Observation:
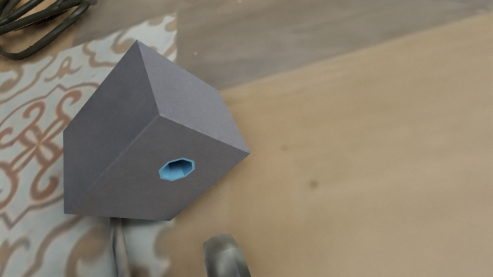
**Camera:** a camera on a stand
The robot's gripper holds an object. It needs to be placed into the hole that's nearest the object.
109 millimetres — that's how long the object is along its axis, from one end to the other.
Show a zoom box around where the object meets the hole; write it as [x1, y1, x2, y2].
[40, 17, 300, 277]
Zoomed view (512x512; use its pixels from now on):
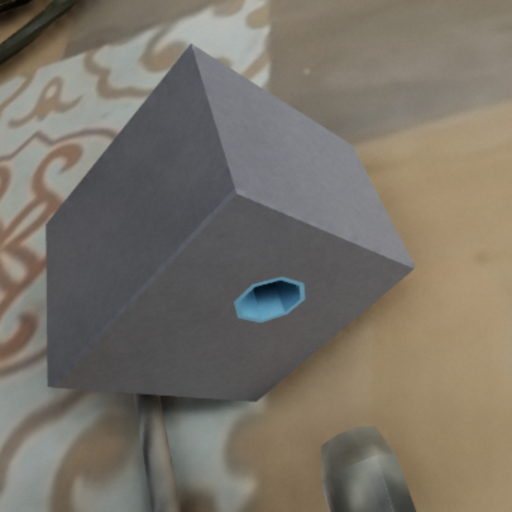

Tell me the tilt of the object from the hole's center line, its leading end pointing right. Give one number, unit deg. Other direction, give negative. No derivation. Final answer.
1

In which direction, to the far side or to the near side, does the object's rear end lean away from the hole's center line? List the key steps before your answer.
If it were straight, the object would be seen about 72° from end-on
It's seen about 74° from end-on
Its rear end leans 74 - 72 = 2° to the far side, so its leading end points to the near side
=> Far side

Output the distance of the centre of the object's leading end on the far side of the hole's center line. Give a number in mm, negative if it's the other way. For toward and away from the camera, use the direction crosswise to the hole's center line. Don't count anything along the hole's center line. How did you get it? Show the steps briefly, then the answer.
Leading end at (348,439), hole at (270,300)
Gap along the axis ≈ 30.9 mm
Pushed straight in, it lands at (287,263)
Its miss has a component of 29.7 px to the near side
Scale that way ≈ 3.41 px/mm
Offset = 29.7 / 3.41 = 8.7 mm
=> -8.7
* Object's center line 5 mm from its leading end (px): (360,476)
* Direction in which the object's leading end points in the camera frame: [-0.38, -0.76, 0.53]
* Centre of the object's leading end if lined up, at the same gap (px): (323,471)
